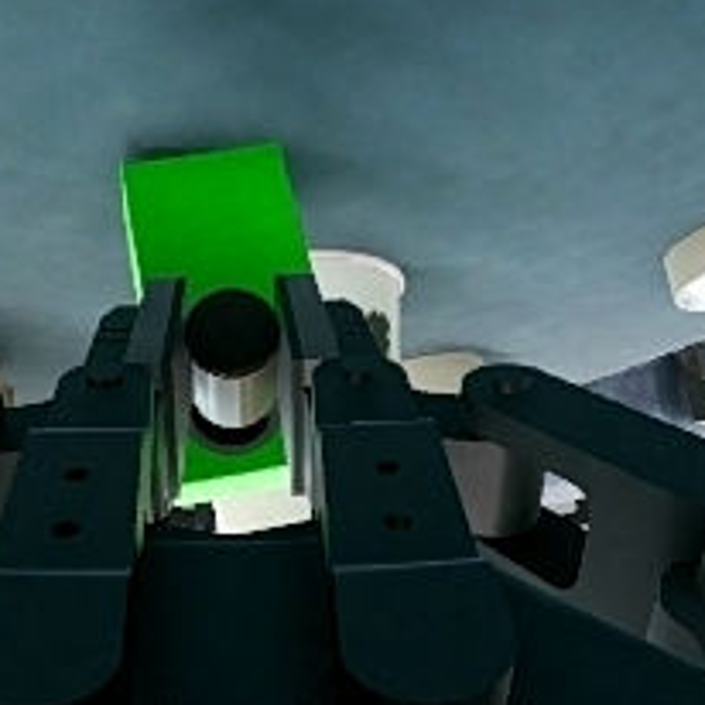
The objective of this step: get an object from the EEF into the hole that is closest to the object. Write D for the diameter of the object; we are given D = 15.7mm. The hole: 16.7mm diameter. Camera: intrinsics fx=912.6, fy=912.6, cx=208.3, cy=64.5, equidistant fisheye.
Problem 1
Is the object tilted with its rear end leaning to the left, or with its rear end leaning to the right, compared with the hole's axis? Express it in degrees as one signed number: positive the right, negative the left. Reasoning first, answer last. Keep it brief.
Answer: Leading end at (234, 387)
30 mm back along its center line: (232, 338)
If it were straight, that would be at (247, 338)
The difference has a component of 15.1 px to the left
At about 6.43 px/mm, that's 15.1 / 6.43 = 2.3 mm
Its rear end leans asin(2.3 / 30) = 4° that way, so its leading end points to the right
So: -4

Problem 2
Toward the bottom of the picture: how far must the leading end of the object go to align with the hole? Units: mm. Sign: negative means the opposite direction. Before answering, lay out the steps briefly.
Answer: Leading end at (234, 387), hole at (231, 405)
Gap along the axis ≈ 10.8 mm
Pushed straight in, it lands at (230, 400)
Its miss has a component of 4.1 px toward the top of the picture
Scale that way ≈ 4.85 px/mm
Offset = 4.1 / 4.85 = 0.8 mm
So: +0.8
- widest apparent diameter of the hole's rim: 85 px
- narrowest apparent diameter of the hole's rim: 81 px
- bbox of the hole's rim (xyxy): [188, 364, 274, 446]
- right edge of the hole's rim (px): (274, 405)
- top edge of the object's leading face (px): (233, 347)
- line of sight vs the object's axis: 15°
